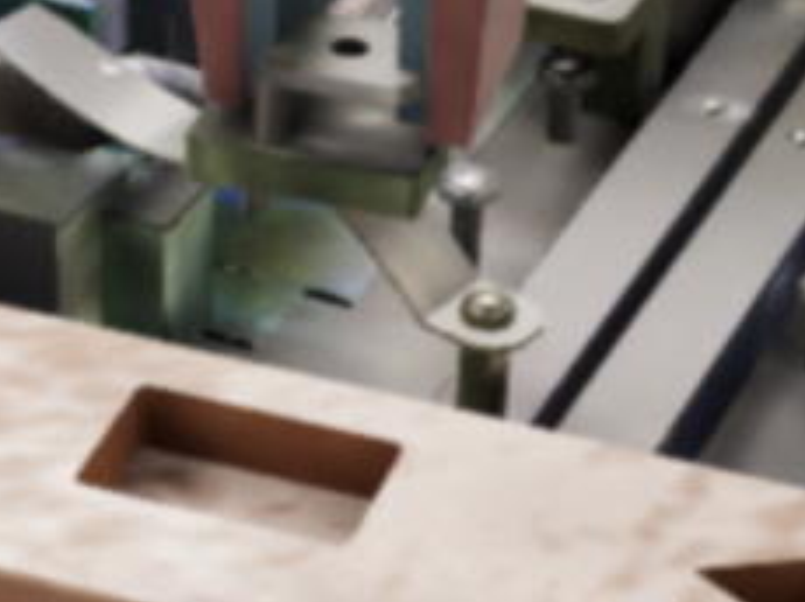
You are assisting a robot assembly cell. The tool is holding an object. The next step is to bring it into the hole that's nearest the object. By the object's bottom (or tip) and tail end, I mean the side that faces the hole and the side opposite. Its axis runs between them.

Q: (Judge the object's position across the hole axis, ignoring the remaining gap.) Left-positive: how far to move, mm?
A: 6.7 mm
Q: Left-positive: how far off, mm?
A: -6.7 mm
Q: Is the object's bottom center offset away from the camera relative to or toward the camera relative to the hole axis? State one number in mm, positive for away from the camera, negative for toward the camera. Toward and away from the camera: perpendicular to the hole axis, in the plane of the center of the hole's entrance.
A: 5.8
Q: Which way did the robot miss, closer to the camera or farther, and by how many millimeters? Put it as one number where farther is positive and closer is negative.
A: +5.8 mm
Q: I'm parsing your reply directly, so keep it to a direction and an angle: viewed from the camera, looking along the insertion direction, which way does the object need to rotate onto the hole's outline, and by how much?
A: clockwise 3°
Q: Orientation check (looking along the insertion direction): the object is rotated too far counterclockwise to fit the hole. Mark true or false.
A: True
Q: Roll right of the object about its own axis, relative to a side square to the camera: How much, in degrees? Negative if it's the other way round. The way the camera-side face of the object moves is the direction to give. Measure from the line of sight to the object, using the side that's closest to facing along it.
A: -16
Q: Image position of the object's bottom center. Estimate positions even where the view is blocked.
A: (317, 167)
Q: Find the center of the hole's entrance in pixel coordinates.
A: (240, 463)
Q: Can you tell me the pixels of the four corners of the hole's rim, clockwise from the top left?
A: (140, 382), (406, 444), (346, 548), (70, 481)
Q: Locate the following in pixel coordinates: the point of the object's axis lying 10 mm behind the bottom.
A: (320, 76)
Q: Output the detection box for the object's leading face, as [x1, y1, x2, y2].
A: [182, 116, 450, 221]
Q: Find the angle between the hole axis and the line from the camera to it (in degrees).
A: 54°
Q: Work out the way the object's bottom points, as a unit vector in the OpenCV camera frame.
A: [-0.05, 0.80, 0.60]
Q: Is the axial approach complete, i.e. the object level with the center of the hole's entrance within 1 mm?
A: No
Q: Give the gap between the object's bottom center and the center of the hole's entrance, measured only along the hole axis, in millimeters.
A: 31.4 mm
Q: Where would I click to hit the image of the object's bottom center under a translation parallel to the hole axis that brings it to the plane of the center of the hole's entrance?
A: (307, 432)
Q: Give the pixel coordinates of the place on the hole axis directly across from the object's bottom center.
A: (246, 196)
